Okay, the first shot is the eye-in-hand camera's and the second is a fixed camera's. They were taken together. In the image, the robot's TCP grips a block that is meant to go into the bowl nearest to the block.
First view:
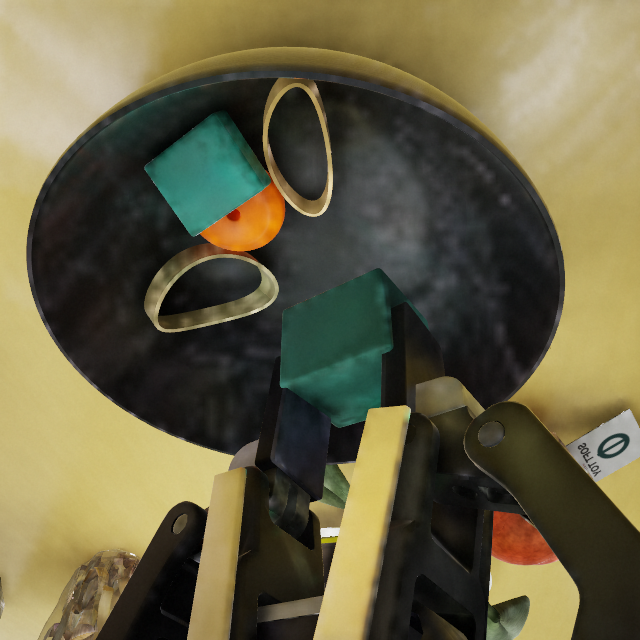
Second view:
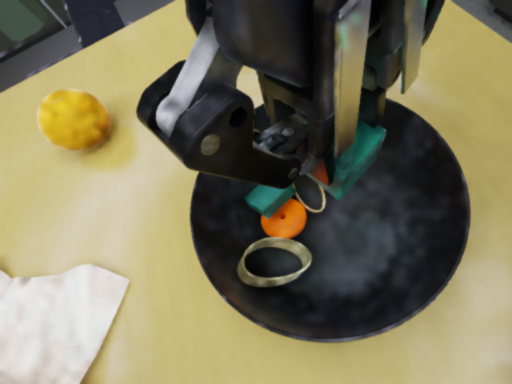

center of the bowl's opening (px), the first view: (293, 329)
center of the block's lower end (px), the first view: (355, 314)
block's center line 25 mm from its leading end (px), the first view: (355, 383)
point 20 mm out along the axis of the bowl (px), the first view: (288, 375)
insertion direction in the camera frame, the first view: [0.04, -0.71, 0.71]
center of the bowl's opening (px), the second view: (312, 192)
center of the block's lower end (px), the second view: (338, 165)
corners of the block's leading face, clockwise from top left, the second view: (338, 131), (377, 157), (339, 201), (301, 172)
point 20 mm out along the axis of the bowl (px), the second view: (310, 177)
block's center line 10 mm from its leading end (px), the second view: (339, 159)
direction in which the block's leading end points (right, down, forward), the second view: [0.21, 0.29, 0.93]
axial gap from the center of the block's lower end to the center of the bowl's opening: 4.2 mm
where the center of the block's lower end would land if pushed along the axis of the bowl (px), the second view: (338, 168)
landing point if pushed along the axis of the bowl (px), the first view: (355, 305)

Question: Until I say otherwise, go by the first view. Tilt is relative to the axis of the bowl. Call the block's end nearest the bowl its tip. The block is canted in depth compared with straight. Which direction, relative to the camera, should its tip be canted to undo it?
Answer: Away from the camera

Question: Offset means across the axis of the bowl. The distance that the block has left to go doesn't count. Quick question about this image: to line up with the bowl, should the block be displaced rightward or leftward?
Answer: It should be displaced leftward.

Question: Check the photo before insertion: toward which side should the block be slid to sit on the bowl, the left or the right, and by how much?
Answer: The left, 19.5 mm

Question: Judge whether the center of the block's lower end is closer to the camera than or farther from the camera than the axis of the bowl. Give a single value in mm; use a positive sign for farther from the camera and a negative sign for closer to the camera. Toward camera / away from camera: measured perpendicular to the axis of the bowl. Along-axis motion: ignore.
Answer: -12.4
